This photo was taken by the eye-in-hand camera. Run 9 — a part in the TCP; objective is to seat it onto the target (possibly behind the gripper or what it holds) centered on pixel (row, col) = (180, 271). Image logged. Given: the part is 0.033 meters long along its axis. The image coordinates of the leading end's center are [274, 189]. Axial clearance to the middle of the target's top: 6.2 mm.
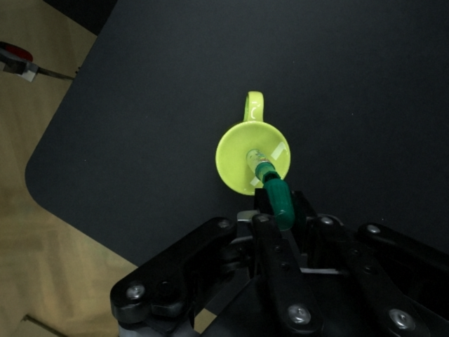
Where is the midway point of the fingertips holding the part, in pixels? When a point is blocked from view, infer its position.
[275, 204]

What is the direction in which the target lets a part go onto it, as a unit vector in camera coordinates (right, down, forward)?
[0.02, -0.17, 0.99]

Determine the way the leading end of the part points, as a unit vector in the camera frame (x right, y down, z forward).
[0.04, -0.49, 0.87]

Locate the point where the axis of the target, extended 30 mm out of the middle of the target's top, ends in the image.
[280, 191]

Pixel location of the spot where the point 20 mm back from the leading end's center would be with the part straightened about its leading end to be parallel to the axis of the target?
[280, 198]

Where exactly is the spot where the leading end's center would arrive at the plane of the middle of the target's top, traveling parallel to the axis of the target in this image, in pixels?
[273, 187]

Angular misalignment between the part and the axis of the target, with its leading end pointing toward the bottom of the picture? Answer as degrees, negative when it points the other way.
-19

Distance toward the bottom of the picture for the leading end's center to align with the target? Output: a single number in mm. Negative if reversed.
-5
